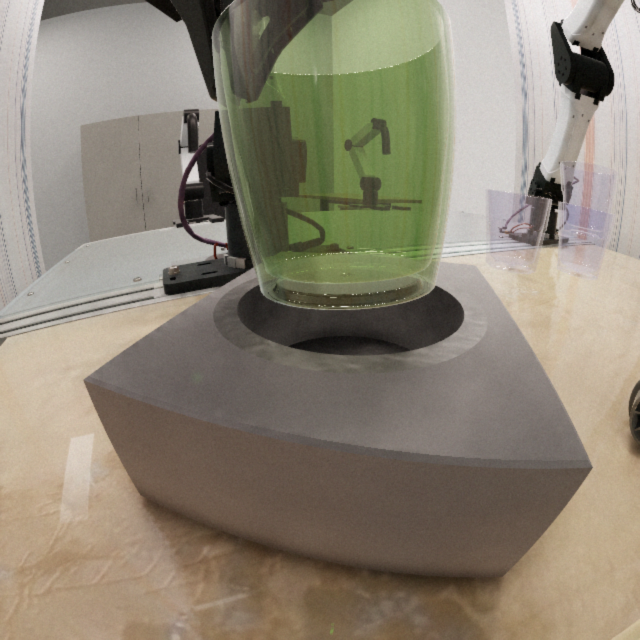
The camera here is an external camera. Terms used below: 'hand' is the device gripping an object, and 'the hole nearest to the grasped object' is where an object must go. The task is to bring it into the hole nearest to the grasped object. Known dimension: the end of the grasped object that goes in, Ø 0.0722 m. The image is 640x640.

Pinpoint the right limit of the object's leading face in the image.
[433, 282]
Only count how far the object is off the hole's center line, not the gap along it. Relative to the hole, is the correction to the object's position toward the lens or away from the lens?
Toward the lens
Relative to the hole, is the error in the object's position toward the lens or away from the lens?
Away from the lens
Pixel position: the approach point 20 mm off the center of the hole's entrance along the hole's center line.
[352, 240]
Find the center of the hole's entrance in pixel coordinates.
[351, 298]
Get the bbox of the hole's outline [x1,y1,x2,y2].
[236, 268, 463, 355]
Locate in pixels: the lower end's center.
[347, 283]
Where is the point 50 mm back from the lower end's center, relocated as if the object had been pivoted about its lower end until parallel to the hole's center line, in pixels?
[348, 139]
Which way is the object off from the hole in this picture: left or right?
left
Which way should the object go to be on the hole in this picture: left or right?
right
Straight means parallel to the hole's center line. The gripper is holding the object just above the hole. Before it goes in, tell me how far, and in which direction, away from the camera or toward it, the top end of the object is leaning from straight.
3.3 degrees, away from the camera
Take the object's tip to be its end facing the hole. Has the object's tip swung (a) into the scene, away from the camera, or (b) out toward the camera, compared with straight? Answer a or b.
b
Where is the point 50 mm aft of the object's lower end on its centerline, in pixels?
[341, 141]
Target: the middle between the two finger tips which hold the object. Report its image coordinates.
[236, 102]
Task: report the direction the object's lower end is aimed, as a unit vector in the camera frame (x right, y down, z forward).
[0.06, 0.93, 0.35]
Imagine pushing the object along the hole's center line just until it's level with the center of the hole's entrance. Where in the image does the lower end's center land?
[347, 293]
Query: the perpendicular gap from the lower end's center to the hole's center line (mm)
5.4 mm
